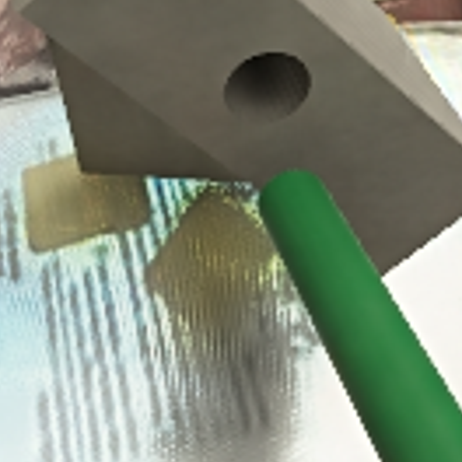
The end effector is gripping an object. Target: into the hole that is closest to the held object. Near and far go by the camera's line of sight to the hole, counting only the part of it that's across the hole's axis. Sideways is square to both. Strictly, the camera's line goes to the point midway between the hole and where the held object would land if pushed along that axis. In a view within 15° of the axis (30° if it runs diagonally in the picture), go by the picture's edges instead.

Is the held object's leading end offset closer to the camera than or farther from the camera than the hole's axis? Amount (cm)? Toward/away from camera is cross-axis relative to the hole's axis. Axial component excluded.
0.8 cm farther
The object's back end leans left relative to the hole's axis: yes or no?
No
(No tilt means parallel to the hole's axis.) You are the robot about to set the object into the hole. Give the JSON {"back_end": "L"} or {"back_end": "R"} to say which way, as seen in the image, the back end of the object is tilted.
{"back_end": "R"}
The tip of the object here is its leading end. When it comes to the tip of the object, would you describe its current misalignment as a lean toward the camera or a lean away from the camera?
Away
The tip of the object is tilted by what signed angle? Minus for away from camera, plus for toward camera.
-2°
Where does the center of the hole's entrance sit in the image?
[267, 88]
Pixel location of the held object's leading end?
[288, 194]
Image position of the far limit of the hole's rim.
[280, 120]
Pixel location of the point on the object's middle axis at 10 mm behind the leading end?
[338, 285]
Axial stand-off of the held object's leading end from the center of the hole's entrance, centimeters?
0.5 cm
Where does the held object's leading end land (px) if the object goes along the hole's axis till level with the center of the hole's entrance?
[271, 154]
